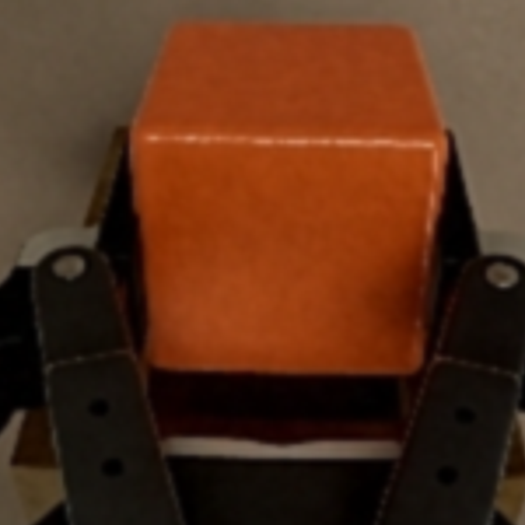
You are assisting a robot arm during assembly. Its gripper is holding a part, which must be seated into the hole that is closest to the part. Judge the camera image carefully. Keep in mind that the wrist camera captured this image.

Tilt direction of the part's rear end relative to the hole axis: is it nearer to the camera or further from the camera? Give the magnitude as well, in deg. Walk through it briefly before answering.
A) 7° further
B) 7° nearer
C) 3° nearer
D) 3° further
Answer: If it were straight, the part would be seen about 49° from end-on
It's seen about 52° from end-on
Its rear end leans 52 - 49 = 3° further from the camera, so its leading end points nearer to the camera
So: D
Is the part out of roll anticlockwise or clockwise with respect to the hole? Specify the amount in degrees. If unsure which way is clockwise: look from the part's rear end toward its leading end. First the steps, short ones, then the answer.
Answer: Across its leading end, its midline runs from (165, 292) to (408, 297)
Matched to the hole, that would run from (165, 292) to (408, 297)
So it's rolled about 0°
So: 0°
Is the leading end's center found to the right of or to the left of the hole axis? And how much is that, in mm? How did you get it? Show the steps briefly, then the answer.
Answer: Leading end at (286, 295), hole at (273, 324)
Gap along the axis ≈ 5.9 mm
Pushed straight in, it lands at (286, 317)
Its miss has a component of 12.9 px to the right
Scale that way ≈ 4.96 px/mm
Offset = 12.9 / 4.96 = 2.6 mm
So: Right, 2.6 mm
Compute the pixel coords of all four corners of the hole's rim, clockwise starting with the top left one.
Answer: (162, 244), (390, 248), (411, 420), (129, 414)
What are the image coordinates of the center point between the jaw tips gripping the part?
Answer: (289, 158)
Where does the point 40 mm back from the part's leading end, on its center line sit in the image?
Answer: (289, 115)
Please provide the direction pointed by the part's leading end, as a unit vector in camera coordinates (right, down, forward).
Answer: [-0.01, 0.89, 0.45]
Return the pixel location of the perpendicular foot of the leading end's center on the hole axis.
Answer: (273, 302)
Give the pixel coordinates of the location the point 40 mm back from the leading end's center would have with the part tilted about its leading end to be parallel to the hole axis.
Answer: (289, 121)
